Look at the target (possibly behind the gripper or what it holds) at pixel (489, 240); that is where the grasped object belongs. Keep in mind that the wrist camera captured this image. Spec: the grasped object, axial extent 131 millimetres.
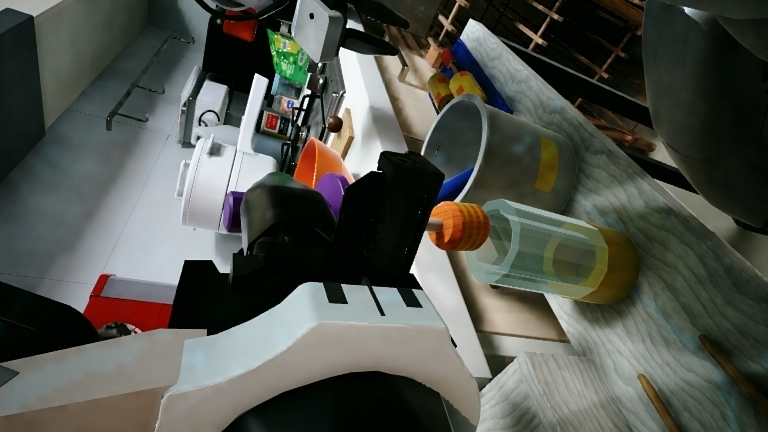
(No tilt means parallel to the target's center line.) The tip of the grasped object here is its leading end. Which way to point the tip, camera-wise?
Toward the camera.

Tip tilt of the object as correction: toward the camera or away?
As correction, the tip should be tilted 10° toward the camera.

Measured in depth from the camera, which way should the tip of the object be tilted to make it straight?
Toward the camera

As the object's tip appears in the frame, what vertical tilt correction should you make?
Tip tilted down

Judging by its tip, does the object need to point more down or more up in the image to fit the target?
down

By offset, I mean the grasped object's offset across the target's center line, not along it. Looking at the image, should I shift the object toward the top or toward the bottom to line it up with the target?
Shift it toward the bottom of the image.

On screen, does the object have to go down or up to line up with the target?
Down

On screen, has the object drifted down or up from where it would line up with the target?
Up

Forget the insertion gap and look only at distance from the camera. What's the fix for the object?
Move it toward the camera.

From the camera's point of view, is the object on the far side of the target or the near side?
The far side

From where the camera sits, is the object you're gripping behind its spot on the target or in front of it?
Behind
